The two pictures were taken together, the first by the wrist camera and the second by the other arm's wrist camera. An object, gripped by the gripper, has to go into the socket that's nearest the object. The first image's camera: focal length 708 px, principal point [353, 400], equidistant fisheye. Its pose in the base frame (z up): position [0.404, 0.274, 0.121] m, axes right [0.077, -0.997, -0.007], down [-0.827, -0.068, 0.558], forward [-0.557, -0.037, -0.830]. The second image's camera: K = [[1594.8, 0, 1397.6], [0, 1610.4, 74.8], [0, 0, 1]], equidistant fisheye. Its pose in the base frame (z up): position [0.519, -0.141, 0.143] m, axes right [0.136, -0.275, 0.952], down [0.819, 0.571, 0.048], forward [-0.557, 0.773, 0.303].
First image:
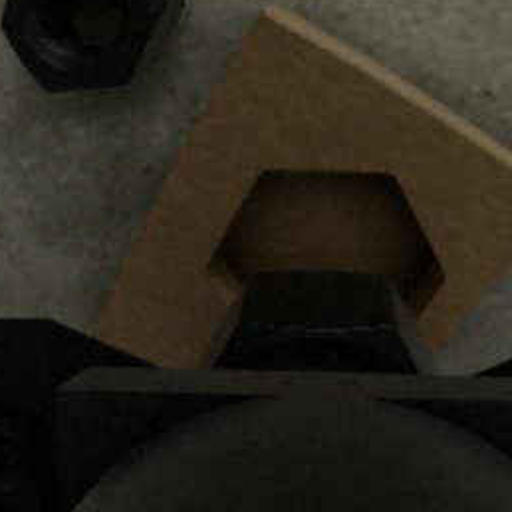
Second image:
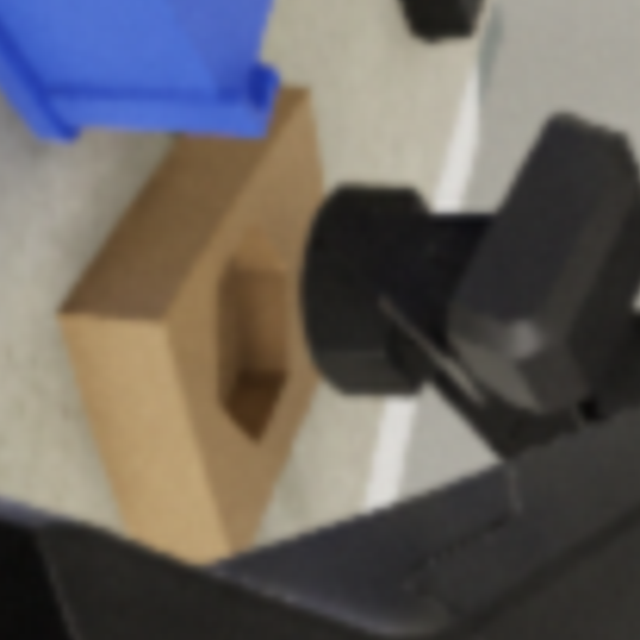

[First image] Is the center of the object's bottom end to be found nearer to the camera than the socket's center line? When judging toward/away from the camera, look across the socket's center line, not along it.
no
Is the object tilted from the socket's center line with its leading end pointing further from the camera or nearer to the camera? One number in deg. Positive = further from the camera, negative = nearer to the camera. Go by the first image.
-1
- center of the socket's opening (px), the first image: [324, 273]
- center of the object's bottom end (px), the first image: [317, 367]
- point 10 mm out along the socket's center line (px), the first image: [323, 289]
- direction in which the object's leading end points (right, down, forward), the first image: [-0.02, -0.58, 0.82]
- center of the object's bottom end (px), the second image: [330, 289]
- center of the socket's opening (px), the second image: [254, 333]
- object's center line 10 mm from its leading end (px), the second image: [361, 291]
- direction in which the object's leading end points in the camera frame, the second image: [-0.96, -0.02, -0.30]
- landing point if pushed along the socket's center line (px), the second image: [264, 284]
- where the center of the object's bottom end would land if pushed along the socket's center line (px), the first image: [321, 325]
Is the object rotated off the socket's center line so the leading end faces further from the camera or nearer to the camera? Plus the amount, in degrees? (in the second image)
further, 1 degree
